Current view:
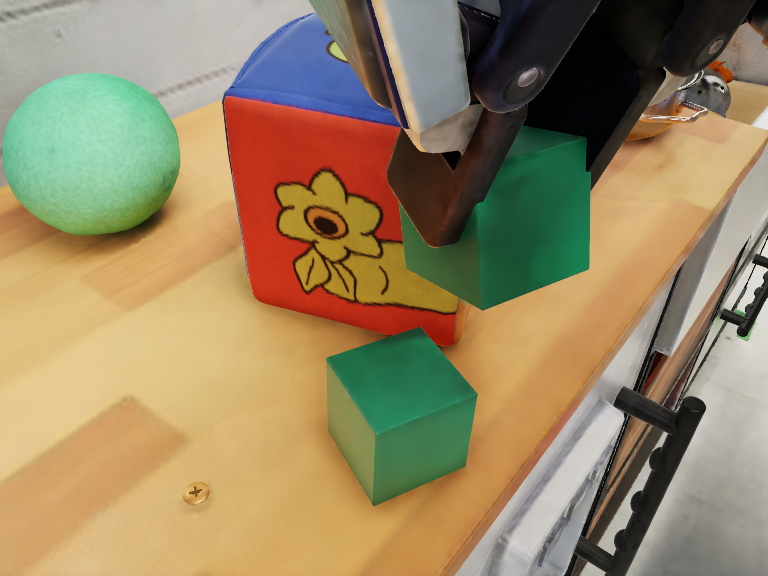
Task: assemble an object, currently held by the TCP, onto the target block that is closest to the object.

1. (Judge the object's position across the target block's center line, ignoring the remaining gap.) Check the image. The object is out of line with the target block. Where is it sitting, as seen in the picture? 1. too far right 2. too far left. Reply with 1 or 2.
1
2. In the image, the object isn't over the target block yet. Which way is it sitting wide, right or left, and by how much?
Right, 19.4 mm
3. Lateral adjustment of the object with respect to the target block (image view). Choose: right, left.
Left
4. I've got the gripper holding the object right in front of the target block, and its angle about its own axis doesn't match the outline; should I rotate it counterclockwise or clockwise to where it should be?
Rotate it 3° clockwise.
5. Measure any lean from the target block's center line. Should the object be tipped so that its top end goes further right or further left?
right
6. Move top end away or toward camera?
toward
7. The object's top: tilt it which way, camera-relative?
Toward the camera.
